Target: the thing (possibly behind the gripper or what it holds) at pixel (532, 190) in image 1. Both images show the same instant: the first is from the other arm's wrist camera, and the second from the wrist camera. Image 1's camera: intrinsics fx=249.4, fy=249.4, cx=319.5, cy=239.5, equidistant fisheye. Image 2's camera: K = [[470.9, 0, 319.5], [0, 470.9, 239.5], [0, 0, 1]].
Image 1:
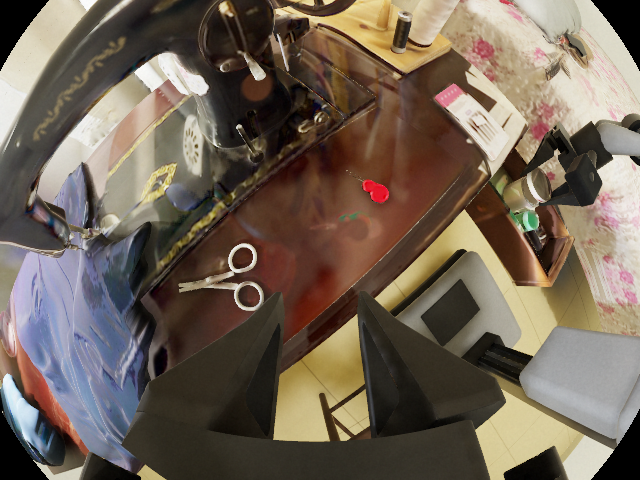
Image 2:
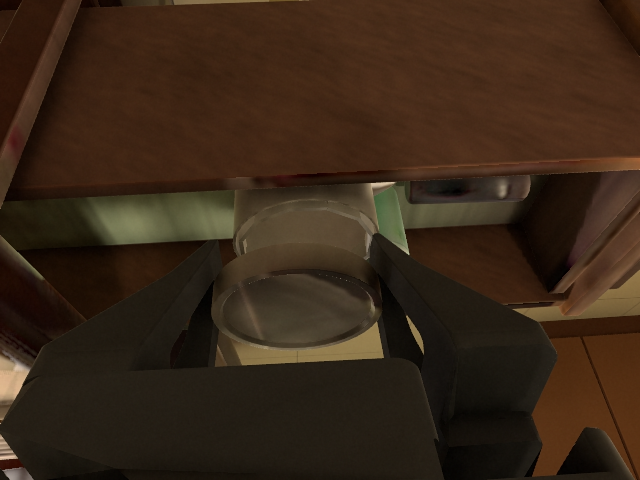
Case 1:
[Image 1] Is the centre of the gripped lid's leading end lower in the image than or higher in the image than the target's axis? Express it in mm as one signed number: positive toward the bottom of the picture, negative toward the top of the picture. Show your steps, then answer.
Leading end at (537, 185), target at (532, 190)
Gap along the axis ≈ 16.0 mm
Pushed straight on, it lands at (531, 188)
Its miss has a component of 2.6 px toward the top of the picture
Scale that way ≈ 0.66 px/mm
Offset = 2.6 / 0.66 = 3.9 mm
Answer: -3.9

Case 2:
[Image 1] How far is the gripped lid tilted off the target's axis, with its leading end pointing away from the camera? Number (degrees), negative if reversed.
-3
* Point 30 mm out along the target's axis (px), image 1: (545, 185)
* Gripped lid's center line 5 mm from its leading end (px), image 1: (540, 184)
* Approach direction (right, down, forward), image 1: [0.00, 0.13, 0.99]
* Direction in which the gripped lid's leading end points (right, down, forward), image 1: [-0.03, 0.17, 0.98]
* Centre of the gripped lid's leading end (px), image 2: (297, 290)
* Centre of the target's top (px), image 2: (307, 248)
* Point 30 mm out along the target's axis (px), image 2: (312, 331)
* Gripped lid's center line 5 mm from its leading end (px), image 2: (297, 304)
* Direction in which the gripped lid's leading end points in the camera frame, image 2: [-0.06, -0.80, 0.60]
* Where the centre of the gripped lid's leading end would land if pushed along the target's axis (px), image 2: (295, 249)
